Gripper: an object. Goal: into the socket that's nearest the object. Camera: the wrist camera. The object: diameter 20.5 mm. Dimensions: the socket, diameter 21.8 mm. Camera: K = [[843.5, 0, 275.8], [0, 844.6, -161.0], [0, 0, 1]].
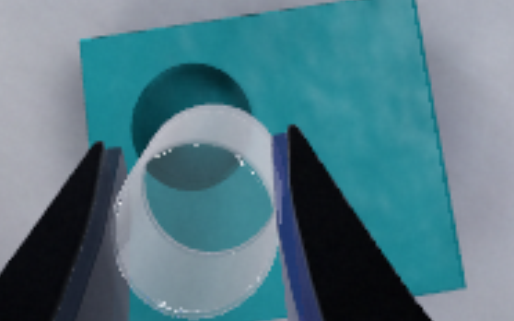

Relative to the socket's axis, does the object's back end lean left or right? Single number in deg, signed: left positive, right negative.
1.0
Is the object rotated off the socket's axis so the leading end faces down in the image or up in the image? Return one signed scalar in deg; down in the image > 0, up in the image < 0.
-2.7
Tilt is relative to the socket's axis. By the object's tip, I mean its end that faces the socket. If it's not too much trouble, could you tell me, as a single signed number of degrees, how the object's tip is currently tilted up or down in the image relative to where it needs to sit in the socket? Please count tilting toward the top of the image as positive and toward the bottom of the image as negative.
+2.7°
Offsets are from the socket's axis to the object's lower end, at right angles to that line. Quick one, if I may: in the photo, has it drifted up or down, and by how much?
Down, 3.9 mm
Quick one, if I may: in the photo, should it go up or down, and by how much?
Up, 3.9 mm
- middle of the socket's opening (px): (192, 126)
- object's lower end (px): (212, 179)
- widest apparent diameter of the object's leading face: 152 px
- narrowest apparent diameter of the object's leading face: 143 px
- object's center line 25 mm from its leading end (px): (194, 228)
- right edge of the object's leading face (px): (284, 179)
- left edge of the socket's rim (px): (131, 126)
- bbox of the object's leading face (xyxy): [140, 104, 284, 256]
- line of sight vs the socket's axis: 7.7 deg
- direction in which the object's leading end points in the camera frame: [0.00, 0.17, 0.99]
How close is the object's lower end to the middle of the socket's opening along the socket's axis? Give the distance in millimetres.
Unclear from nearly end-on: roughly 29 to 46 mm. A side view would settle it.
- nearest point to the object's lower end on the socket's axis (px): (174, 150)
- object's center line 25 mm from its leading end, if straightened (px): (199, 217)
